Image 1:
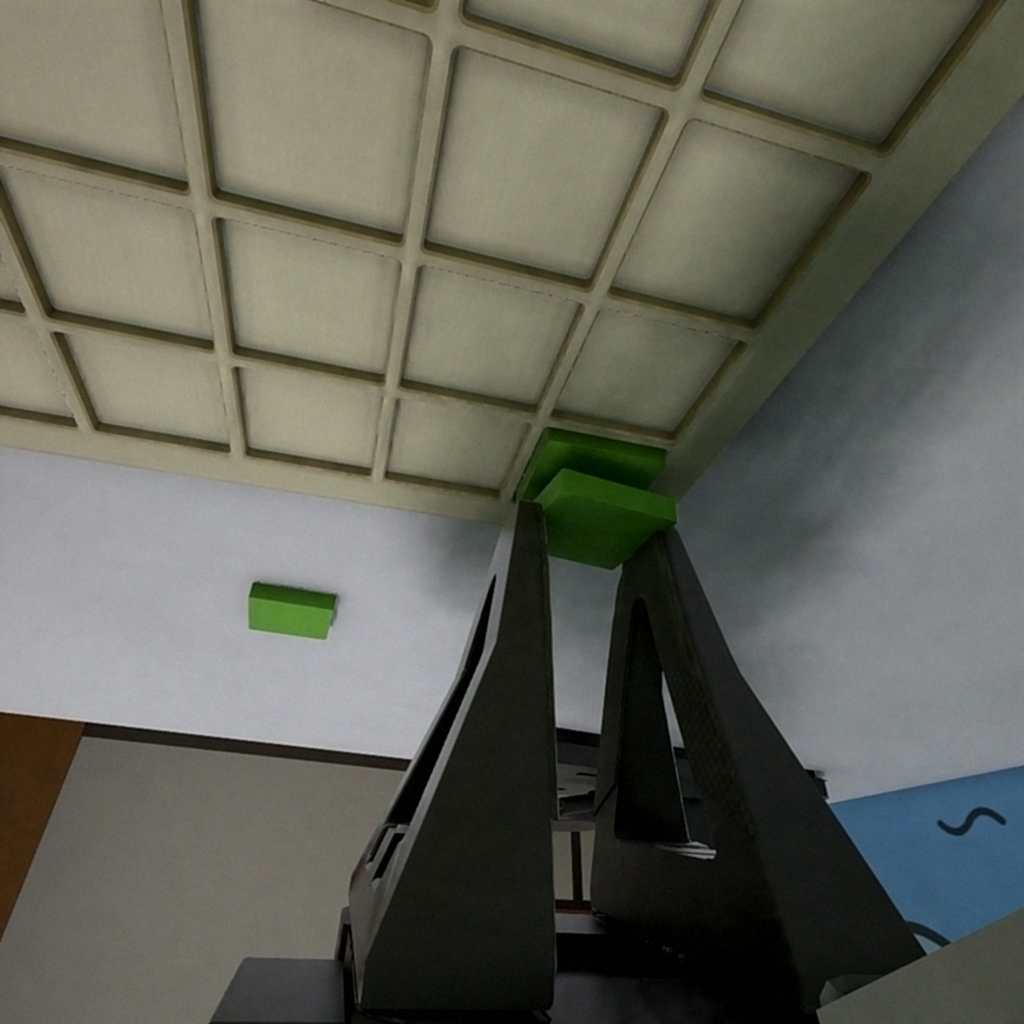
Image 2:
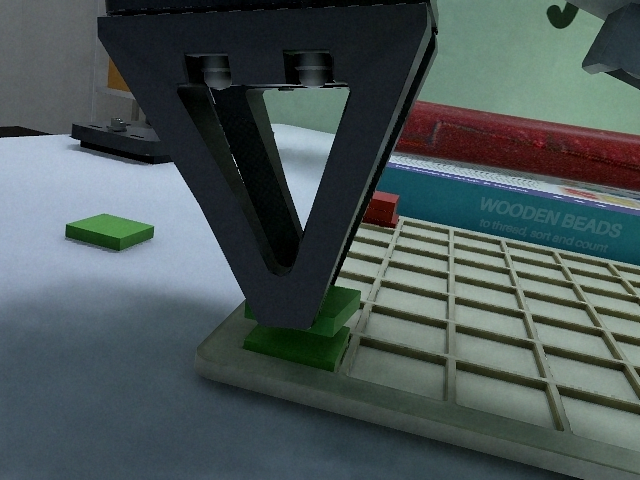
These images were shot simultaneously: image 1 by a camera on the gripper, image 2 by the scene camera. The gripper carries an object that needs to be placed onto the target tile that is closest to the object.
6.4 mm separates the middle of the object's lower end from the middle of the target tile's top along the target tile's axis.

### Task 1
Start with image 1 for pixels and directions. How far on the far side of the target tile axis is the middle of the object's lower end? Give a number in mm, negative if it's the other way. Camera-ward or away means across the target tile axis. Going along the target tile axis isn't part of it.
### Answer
0.0
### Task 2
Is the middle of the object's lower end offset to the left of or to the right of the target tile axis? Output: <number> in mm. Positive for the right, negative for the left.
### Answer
0.2
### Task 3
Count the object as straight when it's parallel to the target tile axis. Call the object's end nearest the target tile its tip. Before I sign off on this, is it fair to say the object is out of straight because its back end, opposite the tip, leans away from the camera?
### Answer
Yes
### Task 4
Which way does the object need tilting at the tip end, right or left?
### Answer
Left
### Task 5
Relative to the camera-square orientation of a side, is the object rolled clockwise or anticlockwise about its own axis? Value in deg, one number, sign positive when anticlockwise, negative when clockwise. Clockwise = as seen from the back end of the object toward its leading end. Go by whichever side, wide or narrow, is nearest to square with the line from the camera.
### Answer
-29
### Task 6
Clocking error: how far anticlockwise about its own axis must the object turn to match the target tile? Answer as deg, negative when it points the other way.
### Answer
8
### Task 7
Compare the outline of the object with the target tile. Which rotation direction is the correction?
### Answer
Counterclockwise
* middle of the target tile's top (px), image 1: (587, 488)
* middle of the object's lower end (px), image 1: (589, 512)
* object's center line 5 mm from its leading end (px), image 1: (590, 534)
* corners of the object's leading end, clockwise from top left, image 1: (562, 466), (676, 499), (611, 549), (511, 525)
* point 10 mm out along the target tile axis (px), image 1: (589, 527)
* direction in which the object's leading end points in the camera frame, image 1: [0.05, -0.86, 0.50]
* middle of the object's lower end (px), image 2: (304, 312)
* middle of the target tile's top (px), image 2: (300, 333)
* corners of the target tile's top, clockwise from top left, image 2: (270, 307), (351, 327), (335, 363), (242, 339)
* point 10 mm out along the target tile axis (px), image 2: (305, 300)
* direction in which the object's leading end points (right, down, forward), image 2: [-0.09, 0.97, 0.24]
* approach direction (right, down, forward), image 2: [-0.16, 0.95, 0.27]
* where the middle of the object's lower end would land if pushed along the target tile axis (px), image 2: (300, 333)
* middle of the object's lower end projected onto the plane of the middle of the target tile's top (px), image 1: (588, 488)
